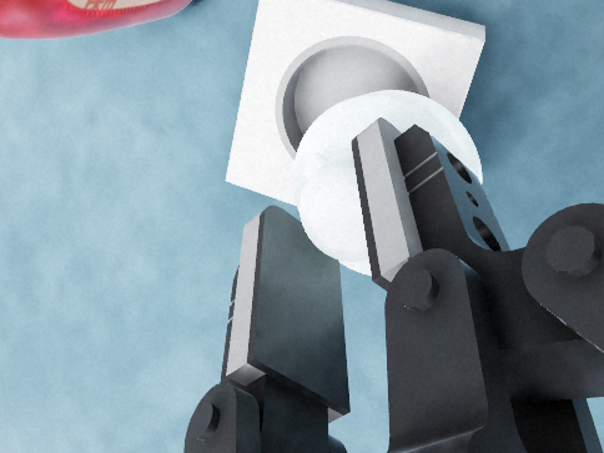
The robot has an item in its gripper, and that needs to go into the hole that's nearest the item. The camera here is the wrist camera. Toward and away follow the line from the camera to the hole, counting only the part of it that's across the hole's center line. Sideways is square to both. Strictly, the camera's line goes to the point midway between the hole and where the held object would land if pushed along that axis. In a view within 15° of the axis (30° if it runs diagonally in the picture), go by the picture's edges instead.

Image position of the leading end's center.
(393, 175)
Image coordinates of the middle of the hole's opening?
(350, 116)
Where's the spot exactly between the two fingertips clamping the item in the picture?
(345, 218)
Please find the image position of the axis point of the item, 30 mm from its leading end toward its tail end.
(352, 207)
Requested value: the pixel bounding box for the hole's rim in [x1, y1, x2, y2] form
[282, 44, 423, 183]
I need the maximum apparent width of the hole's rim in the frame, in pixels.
144 px
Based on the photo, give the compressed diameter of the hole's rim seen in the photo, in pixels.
135 px
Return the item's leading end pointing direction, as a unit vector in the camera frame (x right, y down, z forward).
[0.42, -0.14, 0.90]
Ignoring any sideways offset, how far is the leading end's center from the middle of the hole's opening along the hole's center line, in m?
0.0310 m
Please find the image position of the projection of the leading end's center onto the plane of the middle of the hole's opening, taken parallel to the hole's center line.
(409, 138)
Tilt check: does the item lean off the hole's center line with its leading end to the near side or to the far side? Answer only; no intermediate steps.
far side
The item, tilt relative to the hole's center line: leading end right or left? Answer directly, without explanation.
right
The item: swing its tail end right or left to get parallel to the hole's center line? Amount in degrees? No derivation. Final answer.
right, 10.4°
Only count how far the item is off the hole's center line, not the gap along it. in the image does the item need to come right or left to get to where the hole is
left
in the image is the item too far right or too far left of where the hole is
too far right
